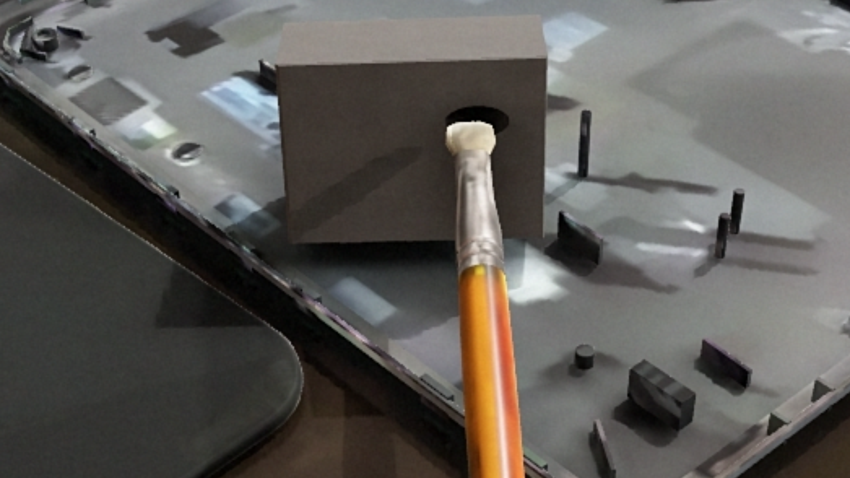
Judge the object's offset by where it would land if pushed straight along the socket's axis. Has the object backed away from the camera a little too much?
No

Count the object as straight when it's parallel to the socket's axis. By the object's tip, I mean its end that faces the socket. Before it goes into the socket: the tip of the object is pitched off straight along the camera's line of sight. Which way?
Toward the lens

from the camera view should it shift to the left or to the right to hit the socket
to the right
